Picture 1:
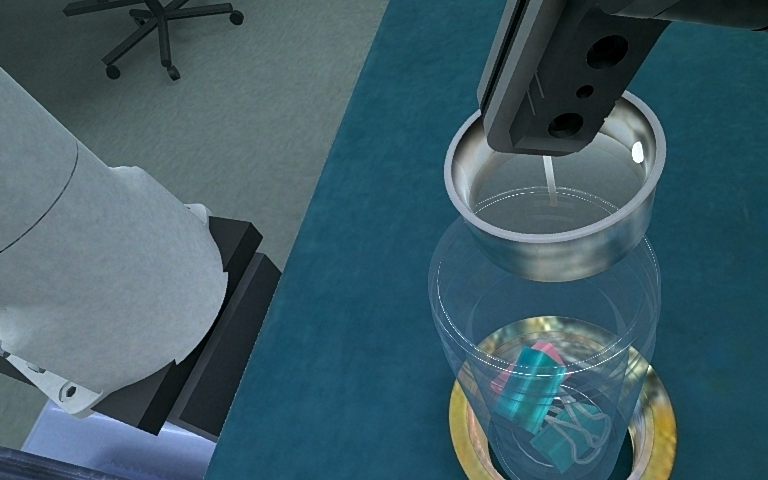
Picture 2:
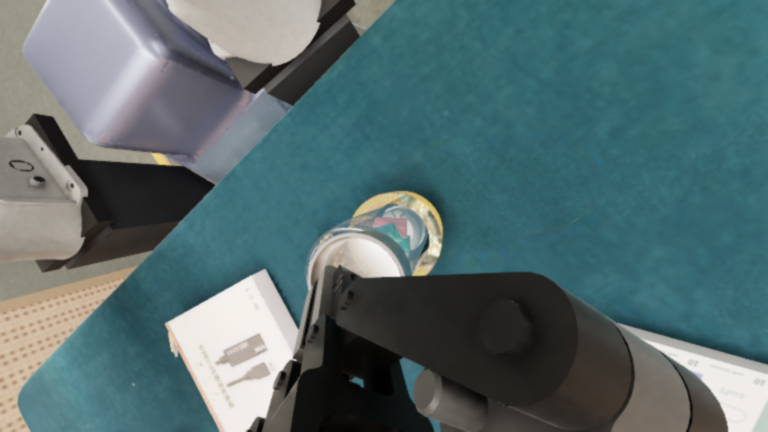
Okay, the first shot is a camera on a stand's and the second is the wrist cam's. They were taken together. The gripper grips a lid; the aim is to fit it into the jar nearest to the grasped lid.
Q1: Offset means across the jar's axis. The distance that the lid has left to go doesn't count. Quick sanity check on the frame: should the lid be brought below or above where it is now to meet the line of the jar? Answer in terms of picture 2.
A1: Below
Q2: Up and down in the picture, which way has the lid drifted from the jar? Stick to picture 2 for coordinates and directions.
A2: Up
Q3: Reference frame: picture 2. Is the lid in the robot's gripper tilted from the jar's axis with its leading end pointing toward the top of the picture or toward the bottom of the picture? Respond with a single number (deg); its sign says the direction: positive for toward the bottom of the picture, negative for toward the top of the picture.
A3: 2
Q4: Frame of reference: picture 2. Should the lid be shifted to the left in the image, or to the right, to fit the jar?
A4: It should be shifted to the left.
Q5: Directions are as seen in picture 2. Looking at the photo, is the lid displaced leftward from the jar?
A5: No
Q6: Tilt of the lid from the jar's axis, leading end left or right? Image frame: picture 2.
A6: Right
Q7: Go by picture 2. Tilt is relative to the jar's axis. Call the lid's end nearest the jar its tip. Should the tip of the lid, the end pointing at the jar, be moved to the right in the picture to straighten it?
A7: No
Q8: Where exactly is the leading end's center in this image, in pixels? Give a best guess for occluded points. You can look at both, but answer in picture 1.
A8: (554, 205)
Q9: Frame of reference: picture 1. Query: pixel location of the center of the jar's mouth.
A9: (536, 270)
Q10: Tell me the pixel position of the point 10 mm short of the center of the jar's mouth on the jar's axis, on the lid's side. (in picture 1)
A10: (534, 251)
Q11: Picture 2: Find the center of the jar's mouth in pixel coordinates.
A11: (351, 276)
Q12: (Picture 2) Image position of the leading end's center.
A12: (369, 273)
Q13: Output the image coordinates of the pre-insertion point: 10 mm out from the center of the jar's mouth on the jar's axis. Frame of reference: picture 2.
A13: (345, 282)
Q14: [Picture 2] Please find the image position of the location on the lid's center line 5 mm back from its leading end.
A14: (366, 275)
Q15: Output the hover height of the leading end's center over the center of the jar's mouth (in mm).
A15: 10.0 mm
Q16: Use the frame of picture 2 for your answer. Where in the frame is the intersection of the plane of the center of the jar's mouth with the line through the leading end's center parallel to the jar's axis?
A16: (374, 267)
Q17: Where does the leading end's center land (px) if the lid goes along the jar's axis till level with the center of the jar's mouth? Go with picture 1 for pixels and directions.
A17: (555, 226)
